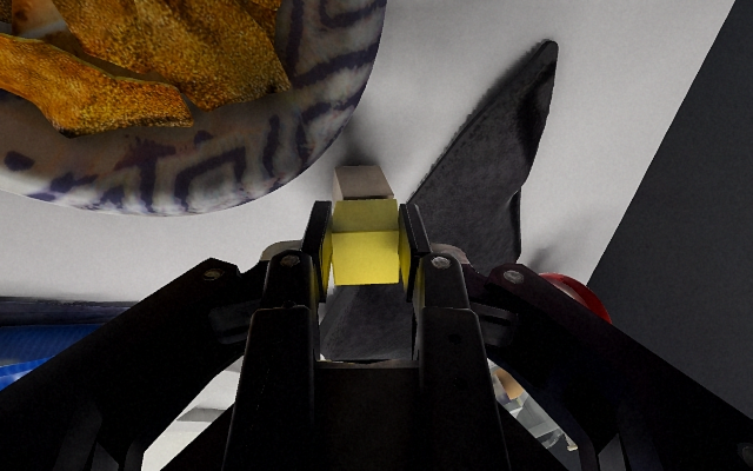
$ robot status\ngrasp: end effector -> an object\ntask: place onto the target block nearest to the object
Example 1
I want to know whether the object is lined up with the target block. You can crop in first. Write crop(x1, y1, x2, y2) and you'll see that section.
crop(310, 180, 430, 300)
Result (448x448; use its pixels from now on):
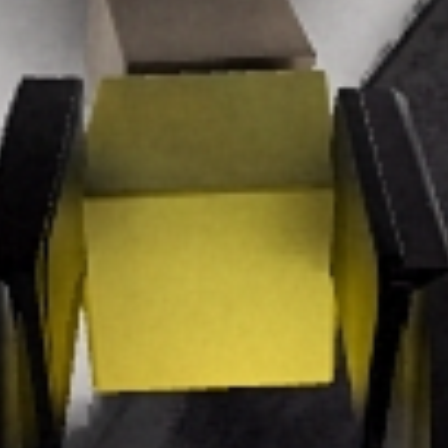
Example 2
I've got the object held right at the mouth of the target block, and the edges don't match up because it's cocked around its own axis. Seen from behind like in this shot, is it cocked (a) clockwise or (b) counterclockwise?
b
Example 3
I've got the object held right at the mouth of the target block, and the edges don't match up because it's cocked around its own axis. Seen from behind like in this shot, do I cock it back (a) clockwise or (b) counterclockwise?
a
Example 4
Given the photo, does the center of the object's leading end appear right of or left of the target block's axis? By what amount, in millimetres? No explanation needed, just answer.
Left, 2 mm
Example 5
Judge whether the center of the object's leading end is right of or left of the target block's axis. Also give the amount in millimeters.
Left, 2 mm
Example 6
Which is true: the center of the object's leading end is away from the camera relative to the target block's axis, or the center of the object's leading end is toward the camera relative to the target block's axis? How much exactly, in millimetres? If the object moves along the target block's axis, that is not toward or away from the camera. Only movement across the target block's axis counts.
Away, 1 mm
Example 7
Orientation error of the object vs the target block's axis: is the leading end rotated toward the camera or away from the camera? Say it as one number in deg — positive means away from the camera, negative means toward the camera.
+15
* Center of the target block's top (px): (214, 122)
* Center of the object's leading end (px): (215, 166)
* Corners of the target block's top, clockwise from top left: (125, 63), (320, 53), (292, 174), (113, 189)
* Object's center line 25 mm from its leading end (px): (218, 278)
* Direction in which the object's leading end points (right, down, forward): [-0.04, -0.55, 0.83]
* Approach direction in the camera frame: [-0.29, -0.67, 0.68]
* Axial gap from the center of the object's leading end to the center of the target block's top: 7 mm
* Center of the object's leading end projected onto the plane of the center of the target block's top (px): (201, 133)
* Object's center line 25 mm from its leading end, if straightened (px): (270, 301)
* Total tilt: 18 degrees
